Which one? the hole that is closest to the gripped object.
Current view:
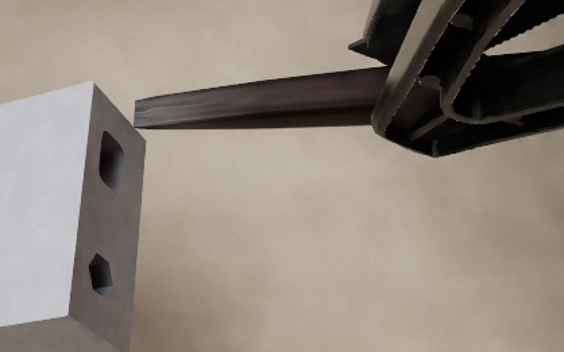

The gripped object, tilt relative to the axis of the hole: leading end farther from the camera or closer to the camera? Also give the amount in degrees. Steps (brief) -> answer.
If it were straight, the gripped object would be seen about 64° from end-on
It's seen about 75° from end-on
Its back end leans 75 - 64 = 11° farther from the camera, so its leading end points closer to the camera
=> 11 degrees closer

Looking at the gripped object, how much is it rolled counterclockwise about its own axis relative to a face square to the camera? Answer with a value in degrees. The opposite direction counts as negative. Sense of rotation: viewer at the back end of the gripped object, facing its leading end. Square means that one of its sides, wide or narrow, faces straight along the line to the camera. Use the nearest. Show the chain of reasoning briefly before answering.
Across its leading end, its midline runs from (133,128) to (135,100)
Square to the camera, that would run from (136,130) to (132,97)
So it's rolled about 31° clockwise
=> -31

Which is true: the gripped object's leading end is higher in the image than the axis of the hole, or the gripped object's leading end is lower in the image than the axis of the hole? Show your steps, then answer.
Leading end at (134,114), hole at (112,163)
Gap along the axis ≈ 6.4 mm
Pushed straight in, it lands at (101,122)
Its miss has a component of 42.0 px up in the image
Scale that way ≈ 5.94 px/mm
Offset = 42.0 / 5.94 = 7.1 mm
=> higher

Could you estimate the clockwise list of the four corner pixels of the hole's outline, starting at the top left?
(102,126), (125,150), (121,199), (97,176)

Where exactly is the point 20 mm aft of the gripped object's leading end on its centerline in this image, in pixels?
(251,105)

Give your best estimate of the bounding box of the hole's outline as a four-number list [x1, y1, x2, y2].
[97, 126, 125, 199]

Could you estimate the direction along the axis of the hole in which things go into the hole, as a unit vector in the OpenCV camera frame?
[-0.93, 0.14, 0.35]

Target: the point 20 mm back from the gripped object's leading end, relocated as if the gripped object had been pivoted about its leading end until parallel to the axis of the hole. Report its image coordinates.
(243,88)

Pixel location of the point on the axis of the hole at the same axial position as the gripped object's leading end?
(144,155)
